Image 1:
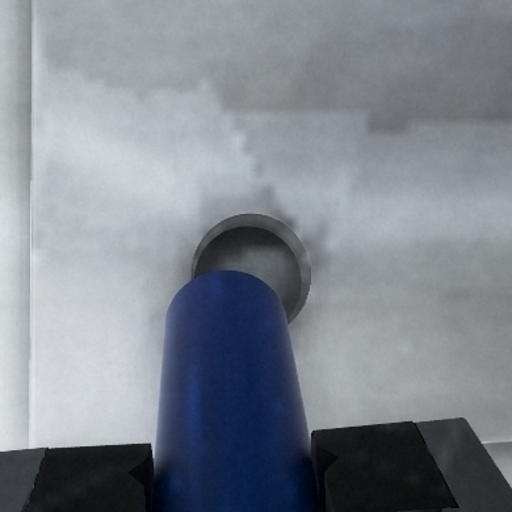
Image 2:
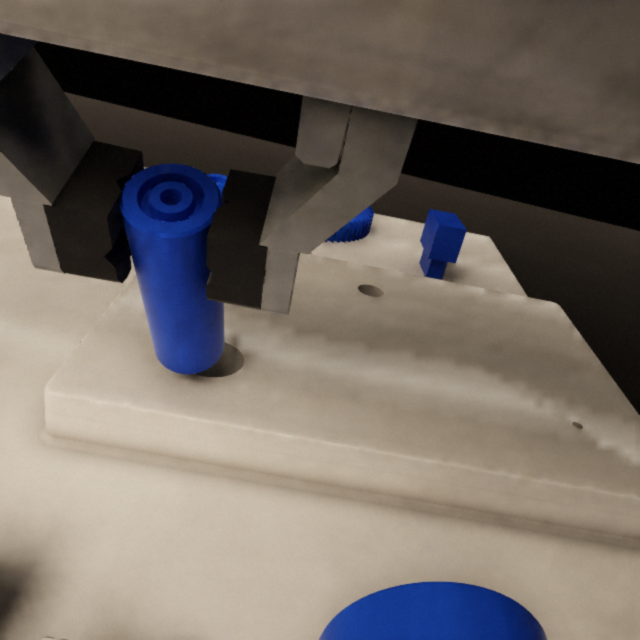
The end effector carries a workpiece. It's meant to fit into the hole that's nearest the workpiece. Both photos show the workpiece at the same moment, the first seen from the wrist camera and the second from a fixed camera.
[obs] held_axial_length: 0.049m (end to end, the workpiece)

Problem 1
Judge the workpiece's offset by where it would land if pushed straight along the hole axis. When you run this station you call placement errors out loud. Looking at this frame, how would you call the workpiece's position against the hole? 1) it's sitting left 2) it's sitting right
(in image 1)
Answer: 1
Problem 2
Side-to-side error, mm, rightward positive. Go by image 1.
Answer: -3.7 mm
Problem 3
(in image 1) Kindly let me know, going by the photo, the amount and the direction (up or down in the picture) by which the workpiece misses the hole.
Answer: Down, 7.2 mm
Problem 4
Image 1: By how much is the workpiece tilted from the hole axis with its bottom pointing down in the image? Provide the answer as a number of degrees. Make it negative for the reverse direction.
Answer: -30
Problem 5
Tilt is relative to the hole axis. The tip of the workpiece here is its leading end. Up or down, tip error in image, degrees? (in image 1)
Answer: Up 30°
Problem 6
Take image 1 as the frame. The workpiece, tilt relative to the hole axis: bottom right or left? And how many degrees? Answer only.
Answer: Left, 1°
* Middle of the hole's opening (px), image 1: [251, 273]
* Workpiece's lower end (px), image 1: [225, 325]
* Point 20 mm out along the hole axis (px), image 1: [257, 260]
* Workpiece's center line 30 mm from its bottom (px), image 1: [234, 476]
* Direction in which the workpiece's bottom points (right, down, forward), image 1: [-0.03, -0.18, 0.98]
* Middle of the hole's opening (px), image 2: [210, 356]
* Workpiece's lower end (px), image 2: [189, 344]
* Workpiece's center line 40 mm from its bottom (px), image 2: [175, 233]
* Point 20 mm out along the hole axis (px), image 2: [219, 286]
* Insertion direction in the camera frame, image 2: [-0.19, 0.86, 0.47]
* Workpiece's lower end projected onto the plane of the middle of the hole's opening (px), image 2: [187, 369]
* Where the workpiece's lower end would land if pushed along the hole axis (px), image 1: [225, 326]
